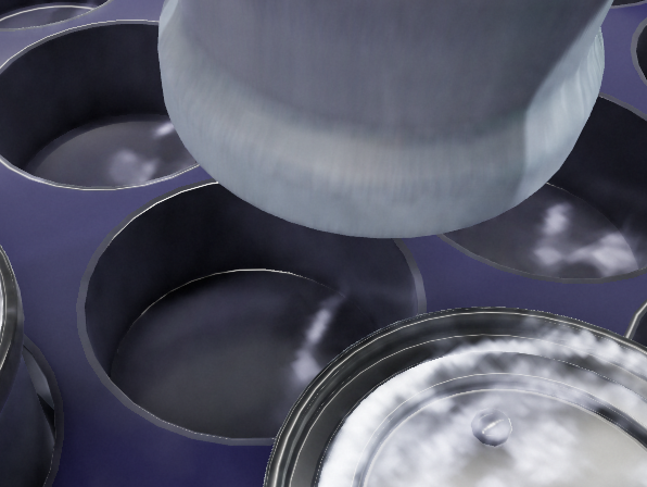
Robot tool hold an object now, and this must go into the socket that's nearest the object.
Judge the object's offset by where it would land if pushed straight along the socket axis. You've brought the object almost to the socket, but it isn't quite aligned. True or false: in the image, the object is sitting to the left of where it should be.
False
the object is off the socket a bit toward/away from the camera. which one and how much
away, 7.9 mm
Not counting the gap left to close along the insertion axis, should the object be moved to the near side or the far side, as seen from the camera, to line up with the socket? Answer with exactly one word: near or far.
near
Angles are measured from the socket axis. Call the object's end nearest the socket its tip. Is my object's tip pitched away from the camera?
Yes.
